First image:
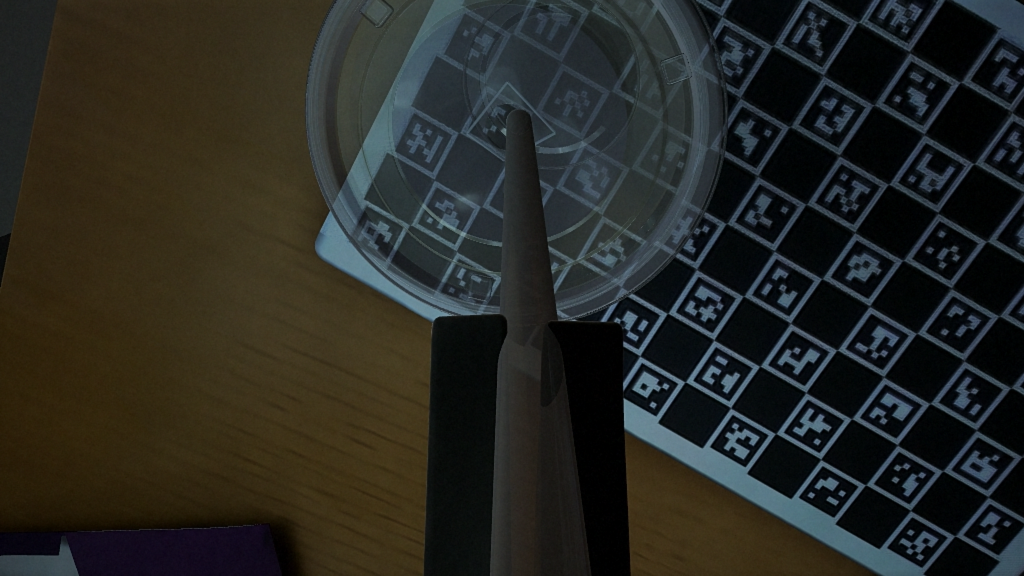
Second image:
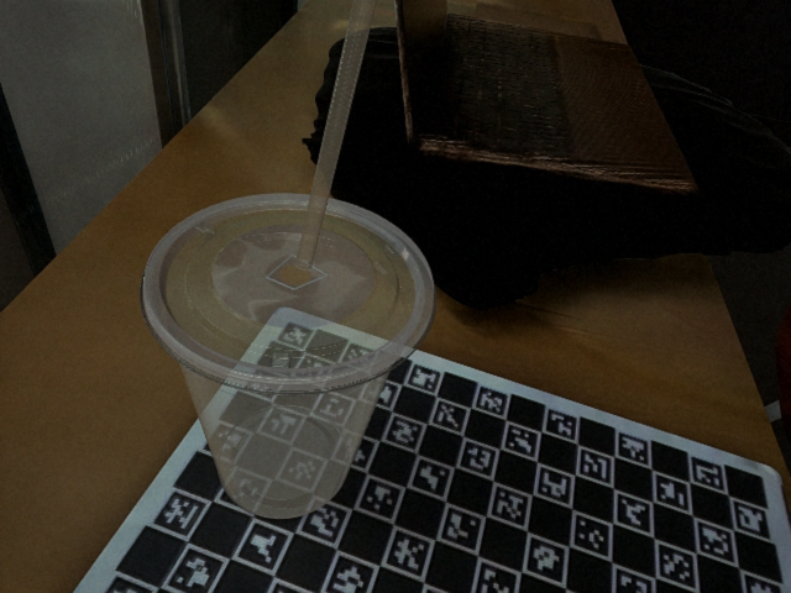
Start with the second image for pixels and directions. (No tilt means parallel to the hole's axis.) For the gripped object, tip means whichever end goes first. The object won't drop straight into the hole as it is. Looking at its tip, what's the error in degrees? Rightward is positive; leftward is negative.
-9°
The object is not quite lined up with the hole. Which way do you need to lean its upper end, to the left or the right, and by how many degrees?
To the left, 9°
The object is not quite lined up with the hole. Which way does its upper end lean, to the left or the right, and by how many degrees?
To the right, 9°
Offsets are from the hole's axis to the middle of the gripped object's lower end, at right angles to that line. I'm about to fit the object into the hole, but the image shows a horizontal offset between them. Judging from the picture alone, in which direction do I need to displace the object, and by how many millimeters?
Left, 2 mm.
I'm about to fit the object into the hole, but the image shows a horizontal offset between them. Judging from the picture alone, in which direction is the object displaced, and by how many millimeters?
Right, 2 mm.
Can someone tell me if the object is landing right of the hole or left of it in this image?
It's landing right of it.
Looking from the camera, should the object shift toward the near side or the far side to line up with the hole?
Near side
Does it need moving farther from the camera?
No.
